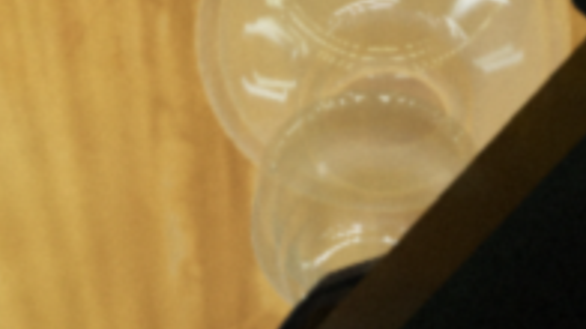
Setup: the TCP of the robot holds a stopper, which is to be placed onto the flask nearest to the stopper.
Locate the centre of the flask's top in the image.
x=387, y=130

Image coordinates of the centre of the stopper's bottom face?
x=372, y=193

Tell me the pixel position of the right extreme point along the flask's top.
x=469, y=129

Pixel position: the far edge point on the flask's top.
x=388, y=198

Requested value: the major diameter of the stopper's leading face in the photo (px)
234

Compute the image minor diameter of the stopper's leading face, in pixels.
206

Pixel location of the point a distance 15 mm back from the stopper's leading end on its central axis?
x=371, y=238

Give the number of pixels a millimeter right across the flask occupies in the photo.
5.6

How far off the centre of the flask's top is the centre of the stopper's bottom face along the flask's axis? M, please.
0.0209 m

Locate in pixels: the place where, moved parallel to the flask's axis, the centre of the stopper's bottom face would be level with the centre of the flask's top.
x=371, y=127

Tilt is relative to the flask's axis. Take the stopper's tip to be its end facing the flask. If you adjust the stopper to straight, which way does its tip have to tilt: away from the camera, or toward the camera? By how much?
Toward the camera, 7 degrees

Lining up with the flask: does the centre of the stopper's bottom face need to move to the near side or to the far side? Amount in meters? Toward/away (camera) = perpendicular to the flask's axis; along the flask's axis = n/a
0.0007 m to the far side

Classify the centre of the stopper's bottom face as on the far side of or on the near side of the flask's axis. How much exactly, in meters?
0.0007 m to the near side
